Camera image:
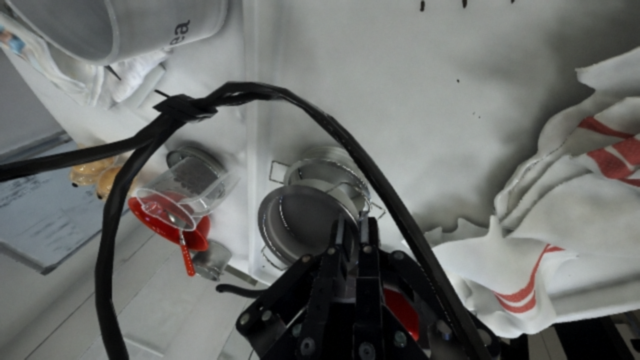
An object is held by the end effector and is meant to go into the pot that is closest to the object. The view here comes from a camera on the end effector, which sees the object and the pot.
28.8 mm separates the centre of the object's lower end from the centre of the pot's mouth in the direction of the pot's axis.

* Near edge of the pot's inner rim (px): (335, 167)
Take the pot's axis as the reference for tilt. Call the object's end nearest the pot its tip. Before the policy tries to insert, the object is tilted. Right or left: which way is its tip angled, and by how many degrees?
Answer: Right, 6 degrees
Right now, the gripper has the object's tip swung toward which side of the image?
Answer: Right
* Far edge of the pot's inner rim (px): (316, 216)
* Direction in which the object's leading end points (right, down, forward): [0.32, -0.41, 0.86]
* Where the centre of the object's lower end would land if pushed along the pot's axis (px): (325, 196)
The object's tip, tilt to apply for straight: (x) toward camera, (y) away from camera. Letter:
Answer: x
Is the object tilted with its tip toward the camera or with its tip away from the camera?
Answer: It's tilted 16° with its tip away from the camera.
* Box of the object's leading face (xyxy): [279, 178, 359, 249]
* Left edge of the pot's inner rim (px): (288, 181)
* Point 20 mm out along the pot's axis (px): (319, 209)
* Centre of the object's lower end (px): (317, 216)
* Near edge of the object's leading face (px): (331, 183)
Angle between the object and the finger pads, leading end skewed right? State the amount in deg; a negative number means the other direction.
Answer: 6
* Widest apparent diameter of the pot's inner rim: 80 px
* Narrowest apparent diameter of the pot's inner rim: 52 px
